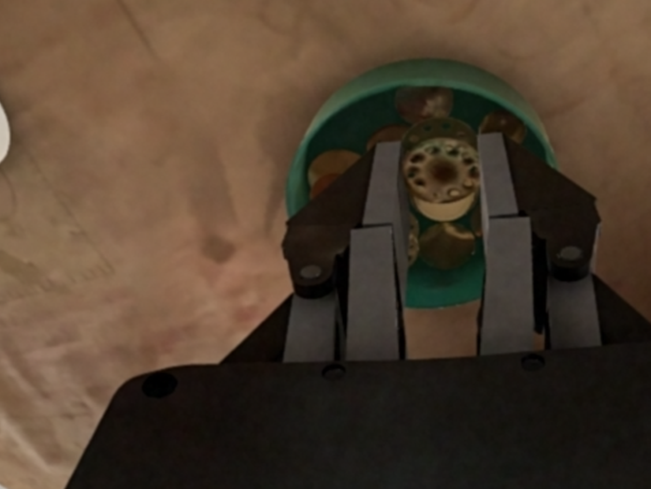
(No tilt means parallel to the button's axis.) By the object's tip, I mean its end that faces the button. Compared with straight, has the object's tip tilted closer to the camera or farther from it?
Closer to the camera.
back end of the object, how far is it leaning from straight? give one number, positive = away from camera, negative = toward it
+5°
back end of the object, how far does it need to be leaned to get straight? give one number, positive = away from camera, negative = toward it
-5°
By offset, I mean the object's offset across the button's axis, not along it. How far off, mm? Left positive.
-4.4 mm
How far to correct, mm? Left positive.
4.4 mm
